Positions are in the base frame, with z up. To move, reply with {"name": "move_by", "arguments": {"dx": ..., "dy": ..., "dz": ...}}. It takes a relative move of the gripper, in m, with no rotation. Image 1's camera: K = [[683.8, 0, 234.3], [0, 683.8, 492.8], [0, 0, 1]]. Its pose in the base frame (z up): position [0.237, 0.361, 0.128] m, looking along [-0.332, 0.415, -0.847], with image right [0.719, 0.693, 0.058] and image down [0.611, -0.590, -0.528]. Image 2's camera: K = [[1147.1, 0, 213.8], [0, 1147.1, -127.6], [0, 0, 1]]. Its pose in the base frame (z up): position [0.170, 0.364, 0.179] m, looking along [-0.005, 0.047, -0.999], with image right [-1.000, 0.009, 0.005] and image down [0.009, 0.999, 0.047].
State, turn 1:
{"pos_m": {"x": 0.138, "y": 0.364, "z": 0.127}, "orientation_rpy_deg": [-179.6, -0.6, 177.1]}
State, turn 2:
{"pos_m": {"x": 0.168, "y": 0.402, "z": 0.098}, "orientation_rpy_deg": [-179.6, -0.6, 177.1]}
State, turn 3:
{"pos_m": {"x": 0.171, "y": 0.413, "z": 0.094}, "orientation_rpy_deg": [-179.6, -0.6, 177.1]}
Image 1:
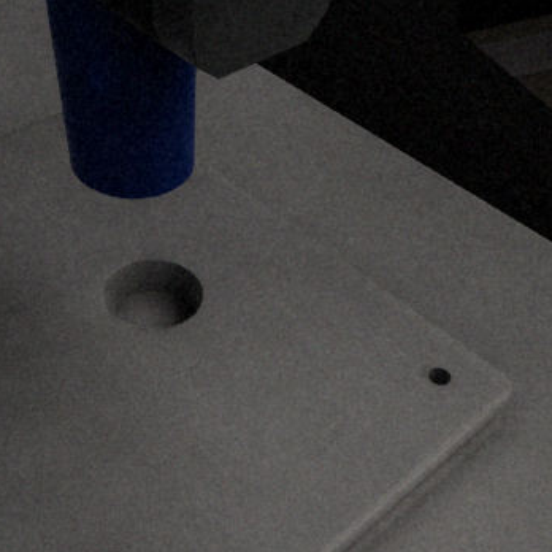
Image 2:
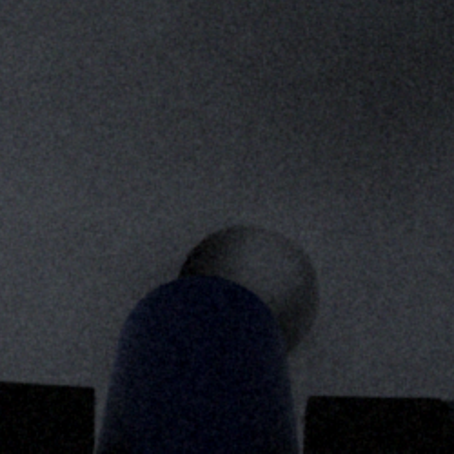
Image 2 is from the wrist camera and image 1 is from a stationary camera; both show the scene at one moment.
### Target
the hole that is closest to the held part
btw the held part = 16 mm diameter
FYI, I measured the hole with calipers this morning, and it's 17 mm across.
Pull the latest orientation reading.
[-179.6, -0.6, 177.1]
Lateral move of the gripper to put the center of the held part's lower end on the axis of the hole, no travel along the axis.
{"name": "move_by", "arguments": {"dx": -0.005, "dy": 0.007, "dz": 0.000}}
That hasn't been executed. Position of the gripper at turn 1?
{"x": 0.138, "y": 0.364, "z": 0.127}
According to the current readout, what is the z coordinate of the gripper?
0.094 m
